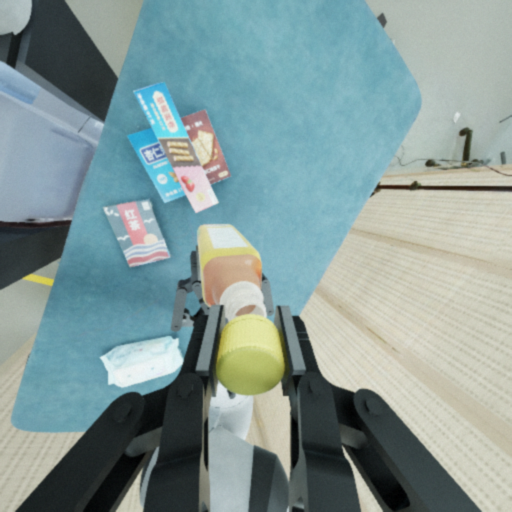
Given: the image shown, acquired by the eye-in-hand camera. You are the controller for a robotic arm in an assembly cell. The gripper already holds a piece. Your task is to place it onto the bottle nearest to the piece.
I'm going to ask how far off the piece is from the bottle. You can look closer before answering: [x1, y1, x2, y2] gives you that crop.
[180, 260, 330, 410]
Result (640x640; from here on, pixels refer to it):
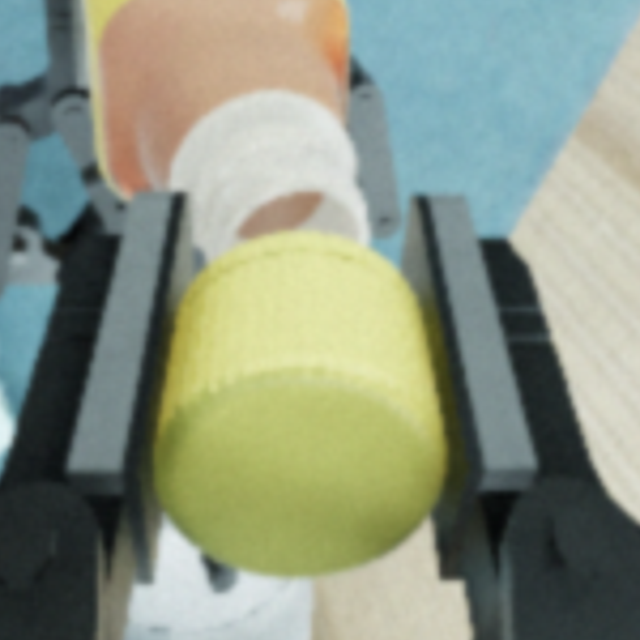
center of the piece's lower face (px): (298, 330)
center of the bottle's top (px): (295, 251)
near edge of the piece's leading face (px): (261, 232)
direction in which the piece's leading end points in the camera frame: [-0.04, -0.33, 0.94]
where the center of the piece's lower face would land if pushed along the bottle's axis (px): (257, 221)
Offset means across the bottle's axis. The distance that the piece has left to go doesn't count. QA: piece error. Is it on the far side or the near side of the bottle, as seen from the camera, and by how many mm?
Near side, 8 mm
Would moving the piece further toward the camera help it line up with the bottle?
No
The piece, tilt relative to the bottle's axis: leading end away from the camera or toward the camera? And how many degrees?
away, 5°
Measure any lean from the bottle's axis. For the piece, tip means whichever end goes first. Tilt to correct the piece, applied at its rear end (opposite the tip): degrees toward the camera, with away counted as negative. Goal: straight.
-5°
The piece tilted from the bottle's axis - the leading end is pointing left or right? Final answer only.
right
